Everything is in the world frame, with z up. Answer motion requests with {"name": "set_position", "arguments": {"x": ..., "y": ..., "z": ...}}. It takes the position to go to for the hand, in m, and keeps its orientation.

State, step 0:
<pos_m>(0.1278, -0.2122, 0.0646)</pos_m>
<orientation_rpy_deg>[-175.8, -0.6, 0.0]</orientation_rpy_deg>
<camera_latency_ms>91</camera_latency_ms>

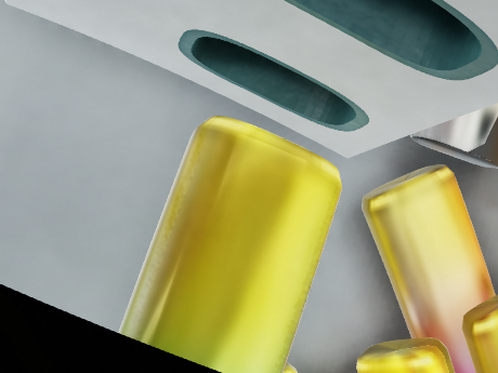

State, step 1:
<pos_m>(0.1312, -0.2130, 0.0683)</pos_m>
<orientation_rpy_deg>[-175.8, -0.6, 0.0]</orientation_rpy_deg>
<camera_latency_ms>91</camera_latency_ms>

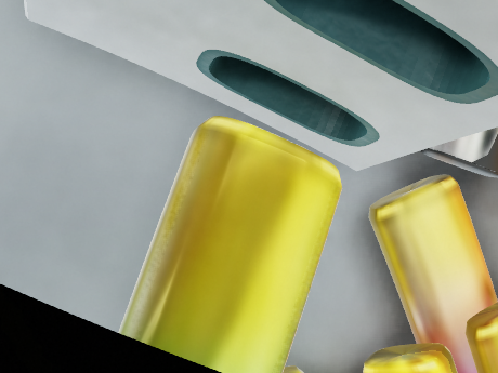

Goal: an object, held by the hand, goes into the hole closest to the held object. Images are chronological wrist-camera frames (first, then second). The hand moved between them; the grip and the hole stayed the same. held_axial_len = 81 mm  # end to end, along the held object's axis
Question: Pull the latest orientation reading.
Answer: [-175.8, -0.6, 0.0]
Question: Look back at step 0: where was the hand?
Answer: (0.1278, -0.2122, 0.0646)
